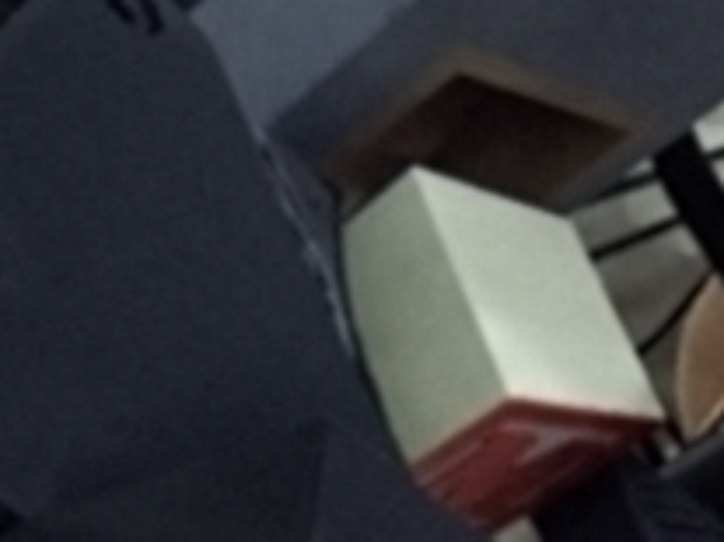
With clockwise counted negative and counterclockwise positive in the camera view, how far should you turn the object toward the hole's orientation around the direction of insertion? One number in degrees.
+4°
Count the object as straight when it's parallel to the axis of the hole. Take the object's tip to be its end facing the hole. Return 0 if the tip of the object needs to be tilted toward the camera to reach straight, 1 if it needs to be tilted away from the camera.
0
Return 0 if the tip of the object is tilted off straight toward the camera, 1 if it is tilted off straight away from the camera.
1
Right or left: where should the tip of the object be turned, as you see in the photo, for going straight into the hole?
right
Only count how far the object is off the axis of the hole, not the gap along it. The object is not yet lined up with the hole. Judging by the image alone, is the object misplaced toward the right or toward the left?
Toward the left
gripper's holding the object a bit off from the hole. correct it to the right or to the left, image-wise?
to the right
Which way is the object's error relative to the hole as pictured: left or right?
Left
